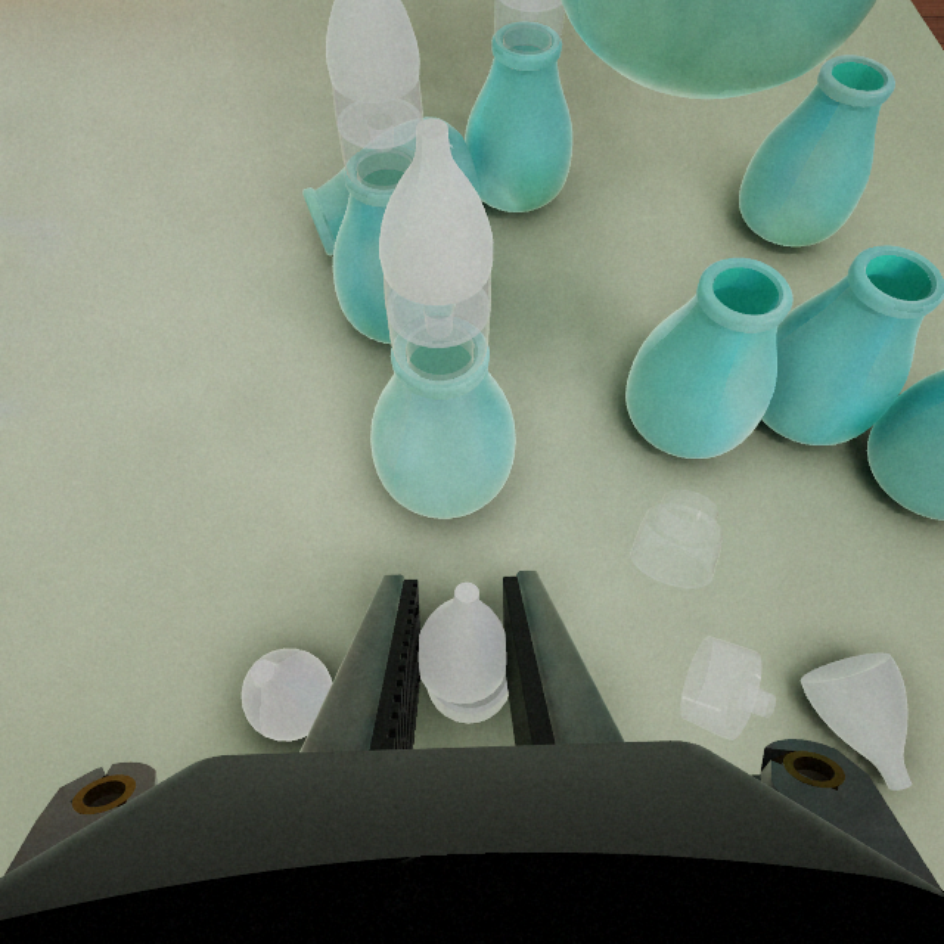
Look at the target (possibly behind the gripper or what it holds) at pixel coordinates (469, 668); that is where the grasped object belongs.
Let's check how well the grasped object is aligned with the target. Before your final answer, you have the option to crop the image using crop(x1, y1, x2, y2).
crop(360, 560, 550, 750)
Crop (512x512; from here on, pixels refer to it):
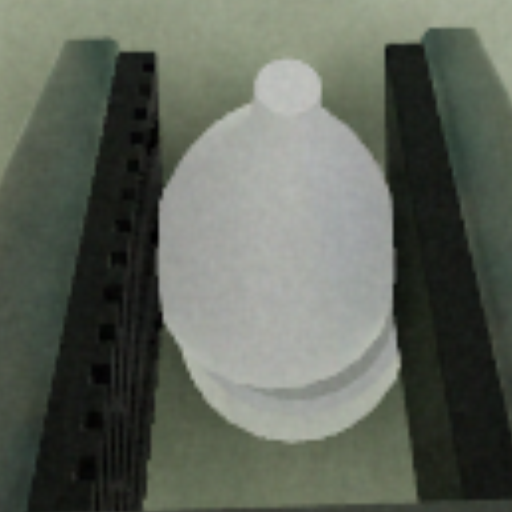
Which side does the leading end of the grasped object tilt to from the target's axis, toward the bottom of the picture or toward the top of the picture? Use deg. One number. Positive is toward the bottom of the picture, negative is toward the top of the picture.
+15
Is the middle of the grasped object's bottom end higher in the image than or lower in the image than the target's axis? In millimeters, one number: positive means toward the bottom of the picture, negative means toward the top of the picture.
0
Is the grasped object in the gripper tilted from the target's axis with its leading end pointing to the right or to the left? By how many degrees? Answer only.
left, 2 degrees
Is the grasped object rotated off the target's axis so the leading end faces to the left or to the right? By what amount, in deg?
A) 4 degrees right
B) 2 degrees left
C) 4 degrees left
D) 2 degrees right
B
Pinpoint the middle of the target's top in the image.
(295, 292)
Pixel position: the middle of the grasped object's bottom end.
(274, 272)
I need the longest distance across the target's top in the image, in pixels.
241 px
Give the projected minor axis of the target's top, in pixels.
232 px
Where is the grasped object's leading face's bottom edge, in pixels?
(274, 391)
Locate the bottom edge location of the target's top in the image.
(295, 416)
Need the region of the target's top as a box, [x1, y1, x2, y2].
[178, 177, 411, 414]
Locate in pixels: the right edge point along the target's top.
(412, 292)
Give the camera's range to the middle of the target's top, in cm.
15.5 cm
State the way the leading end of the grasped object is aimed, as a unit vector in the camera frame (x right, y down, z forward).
[-0.05, 0.70, 0.71]
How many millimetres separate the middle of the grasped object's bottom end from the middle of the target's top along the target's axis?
Hard to tell from nearly end-on: probably 0 to 13 mm. A side view would help.
